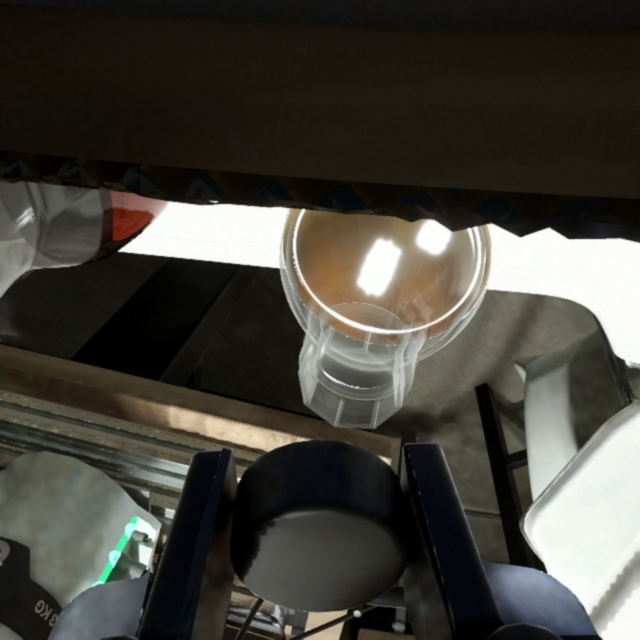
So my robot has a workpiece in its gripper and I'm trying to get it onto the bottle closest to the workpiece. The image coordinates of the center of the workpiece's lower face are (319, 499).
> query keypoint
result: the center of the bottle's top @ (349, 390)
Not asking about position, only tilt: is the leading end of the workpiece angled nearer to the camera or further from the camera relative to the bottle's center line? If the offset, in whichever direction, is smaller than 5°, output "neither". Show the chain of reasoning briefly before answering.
Leading end at (319, 499)
10 mm back along its center line: (319, 547)
If it were straight, that would be at (307, 546)
The difference has a component of 1.2 px nearer to the camera
At about 3.67 px/mm, that's 1.2 / 3.67 = 0.3 mm
Its tail end leans asin(0.3 / 10) = 2° that way, so its leading end points further from the camera
So: neither
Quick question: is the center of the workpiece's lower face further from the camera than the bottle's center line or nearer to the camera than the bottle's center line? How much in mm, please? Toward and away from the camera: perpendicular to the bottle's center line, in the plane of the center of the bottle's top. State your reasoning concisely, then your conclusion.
Leading end at (319, 499), bottle at (349, 390)
Gap along the axis ≈ 31.8 mm
Pushed straight on, it lands at (347, 388)
Its miss has a component of 1.0 px nearer to the camera
Scale that way ≈ 3.39 px/mm
Offset = 1.0 / 3.39 = 0.3 mm
So: 0.3 mm nearer
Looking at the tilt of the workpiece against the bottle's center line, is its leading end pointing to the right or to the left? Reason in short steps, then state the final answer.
Leading end at (319, 499)
10 mm back along its center line: (319, 547)
If it were straight, that would be at (307, 546)
The difference has a component of 12.0 px to the right
At about 6.06 px/mm, that's 12.0 / 6.06 = 2.0 mm
Its tail end leans asin(2.0 / 10) = 12° that way, so its leading end points to the left
So: left
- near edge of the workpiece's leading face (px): (334, 439)
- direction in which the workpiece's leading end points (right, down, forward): [0.00, -0.54, 0.84]
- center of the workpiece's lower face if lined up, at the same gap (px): (321, 500)
